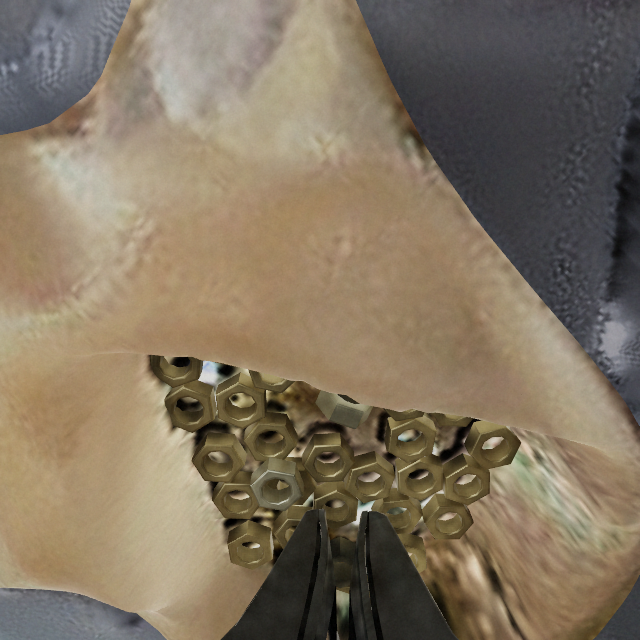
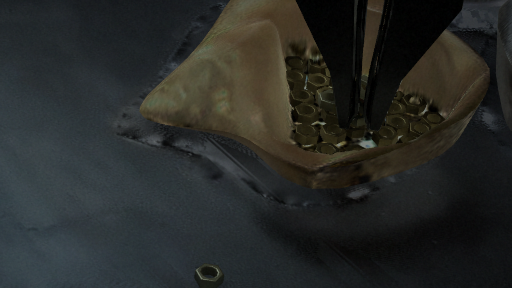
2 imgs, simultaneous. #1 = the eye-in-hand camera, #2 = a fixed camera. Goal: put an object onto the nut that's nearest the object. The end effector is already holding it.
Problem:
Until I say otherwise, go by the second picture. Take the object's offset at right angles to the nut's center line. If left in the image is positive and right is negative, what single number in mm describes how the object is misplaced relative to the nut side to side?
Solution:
-0.7 mm
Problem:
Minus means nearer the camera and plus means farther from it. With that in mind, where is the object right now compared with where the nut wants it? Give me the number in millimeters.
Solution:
-4.3 mm
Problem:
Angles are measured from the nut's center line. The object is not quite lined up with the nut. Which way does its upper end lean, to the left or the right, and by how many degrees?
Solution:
To the left, 2.9°
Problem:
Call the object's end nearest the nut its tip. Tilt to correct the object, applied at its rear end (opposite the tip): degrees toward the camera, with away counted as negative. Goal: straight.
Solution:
-7.5°
